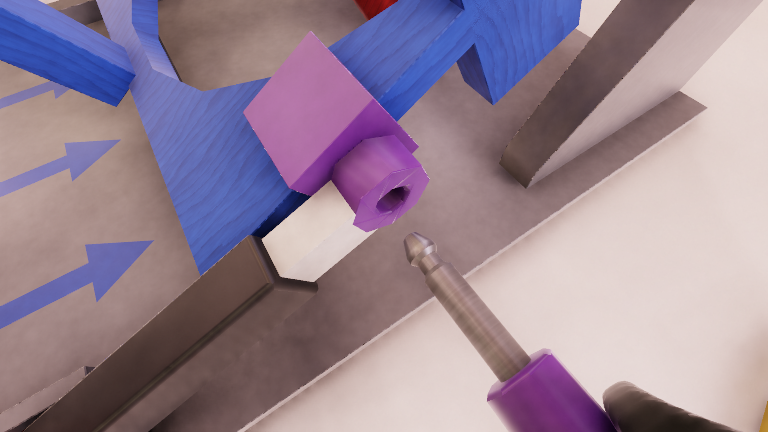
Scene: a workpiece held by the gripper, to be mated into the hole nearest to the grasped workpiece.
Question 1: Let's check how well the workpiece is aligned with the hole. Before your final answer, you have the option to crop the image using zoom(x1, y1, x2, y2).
zoom(320, 120, 530, 330)
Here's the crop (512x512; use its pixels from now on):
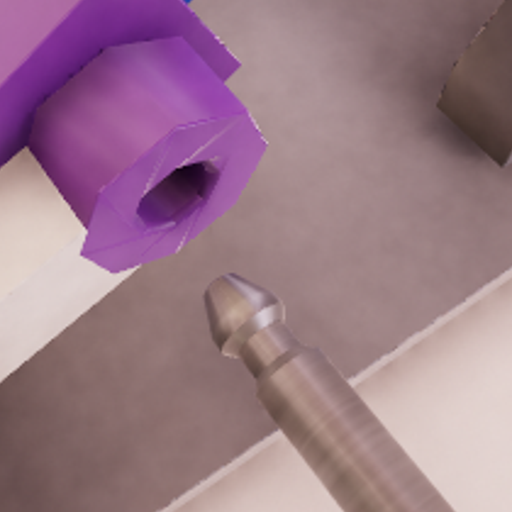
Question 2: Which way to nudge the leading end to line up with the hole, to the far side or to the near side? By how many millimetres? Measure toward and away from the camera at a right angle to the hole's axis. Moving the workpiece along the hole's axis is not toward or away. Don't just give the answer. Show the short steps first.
Leading end at (217, 284), hole at (175, 197)
Gap along the axis ≈ 8.2 mm
Pushed straight in, it lands at (172, 228)
Its miss has a component of 22.4 px to the far side
Scale that way ≈ 3.85 px/mm
Offset = 22.4 / 3.85 = 5.8 mm
Answer: 5.8 mm to the near side
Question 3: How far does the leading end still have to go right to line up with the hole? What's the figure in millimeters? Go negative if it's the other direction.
2.2
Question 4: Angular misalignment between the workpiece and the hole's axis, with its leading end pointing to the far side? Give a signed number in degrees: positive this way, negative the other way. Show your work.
If it were straight, the workpiece would be seen about 72° from end-on
It's seen about 70° from end-on
Its tail end leans 72 - 70 = 2° to the near side, so its leading end points to the far side
Answer: 2
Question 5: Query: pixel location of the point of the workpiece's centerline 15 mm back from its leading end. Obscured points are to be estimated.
(308, 399)
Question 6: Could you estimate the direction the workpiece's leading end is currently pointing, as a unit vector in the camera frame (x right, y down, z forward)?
[-0.56, -0.71, 0.43]
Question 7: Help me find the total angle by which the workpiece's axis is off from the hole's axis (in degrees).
2
